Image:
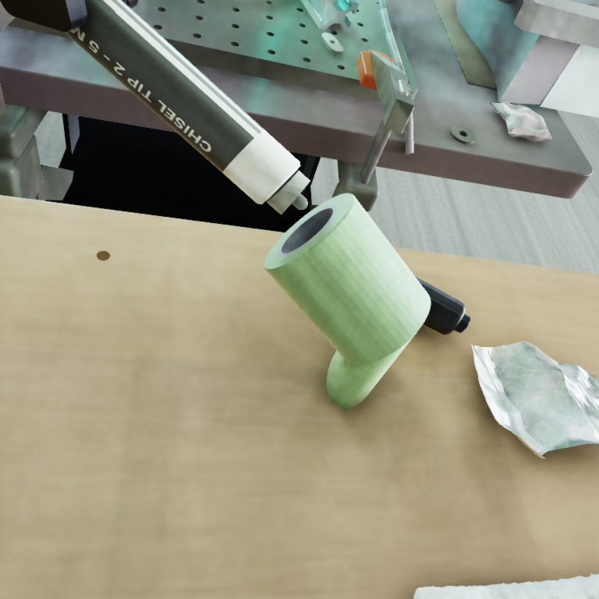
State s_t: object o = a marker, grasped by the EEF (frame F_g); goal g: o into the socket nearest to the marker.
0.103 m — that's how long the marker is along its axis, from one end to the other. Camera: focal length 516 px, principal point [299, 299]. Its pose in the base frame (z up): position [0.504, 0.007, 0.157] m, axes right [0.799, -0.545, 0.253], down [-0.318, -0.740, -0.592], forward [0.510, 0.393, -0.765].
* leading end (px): [306, 207]
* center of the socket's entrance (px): [307, 230]
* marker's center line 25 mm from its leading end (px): [241, 148]
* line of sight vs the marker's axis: 86°
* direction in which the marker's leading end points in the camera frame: [0.74, 0.65, 0.17]
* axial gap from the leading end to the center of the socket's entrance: 0.56 cm
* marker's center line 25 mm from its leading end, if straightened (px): [250, 138]
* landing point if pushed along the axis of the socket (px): [317, 222]
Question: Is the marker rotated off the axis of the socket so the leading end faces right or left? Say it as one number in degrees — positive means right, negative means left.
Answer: 9
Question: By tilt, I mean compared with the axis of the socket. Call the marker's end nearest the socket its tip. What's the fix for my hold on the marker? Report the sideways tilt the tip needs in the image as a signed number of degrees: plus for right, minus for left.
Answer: -9°
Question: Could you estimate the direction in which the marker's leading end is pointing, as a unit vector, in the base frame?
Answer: [0.47, -0.82, -0.32]
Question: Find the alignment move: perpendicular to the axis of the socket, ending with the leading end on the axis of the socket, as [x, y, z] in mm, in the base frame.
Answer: [-2.6, 0.6, -3.1]
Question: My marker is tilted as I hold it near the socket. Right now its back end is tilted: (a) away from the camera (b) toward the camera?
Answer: a
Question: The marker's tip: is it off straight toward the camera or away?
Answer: Toward, by 9°.
